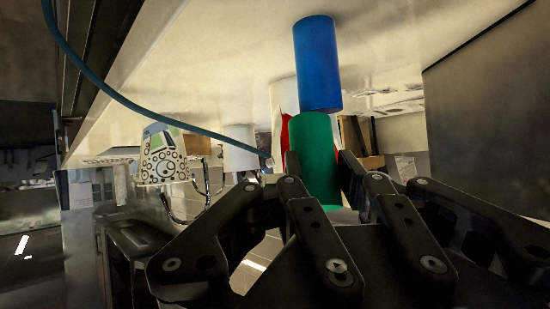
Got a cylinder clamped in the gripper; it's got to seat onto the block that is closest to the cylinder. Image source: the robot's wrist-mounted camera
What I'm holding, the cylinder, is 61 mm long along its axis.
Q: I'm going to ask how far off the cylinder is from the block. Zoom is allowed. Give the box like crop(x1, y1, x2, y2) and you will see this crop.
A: crop(230, 70, 380, 220)
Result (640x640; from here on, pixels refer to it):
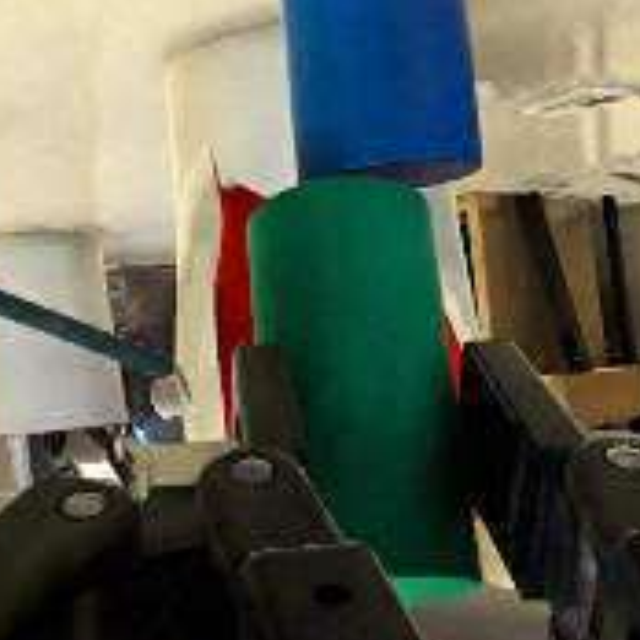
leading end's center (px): (337, 219)
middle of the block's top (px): (389, 180)
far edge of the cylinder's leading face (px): (343, 258)
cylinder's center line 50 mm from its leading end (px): (369, 522)
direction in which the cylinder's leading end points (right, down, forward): [-0.05, -0.93, 0.35]
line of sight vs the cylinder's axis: 62.8°
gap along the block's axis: 5.5 mm
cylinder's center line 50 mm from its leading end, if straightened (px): (366, 526)
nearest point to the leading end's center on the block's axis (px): (392, 213)
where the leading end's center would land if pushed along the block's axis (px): (334, 186)

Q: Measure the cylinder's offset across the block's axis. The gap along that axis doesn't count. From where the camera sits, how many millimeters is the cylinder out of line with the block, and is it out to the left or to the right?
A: 8.8 mm, to the left

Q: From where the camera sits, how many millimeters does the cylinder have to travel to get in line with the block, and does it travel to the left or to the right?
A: 8.8 mm, to the right

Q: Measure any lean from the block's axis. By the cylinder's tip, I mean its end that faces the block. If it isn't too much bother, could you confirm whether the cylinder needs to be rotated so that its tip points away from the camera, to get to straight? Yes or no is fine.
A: No

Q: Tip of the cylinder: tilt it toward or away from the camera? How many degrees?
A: Toward, 19.8°

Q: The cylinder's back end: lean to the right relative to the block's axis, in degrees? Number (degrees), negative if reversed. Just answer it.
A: 1.2

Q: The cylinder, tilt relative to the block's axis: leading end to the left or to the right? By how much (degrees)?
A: left, 1.2°
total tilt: 19.8°
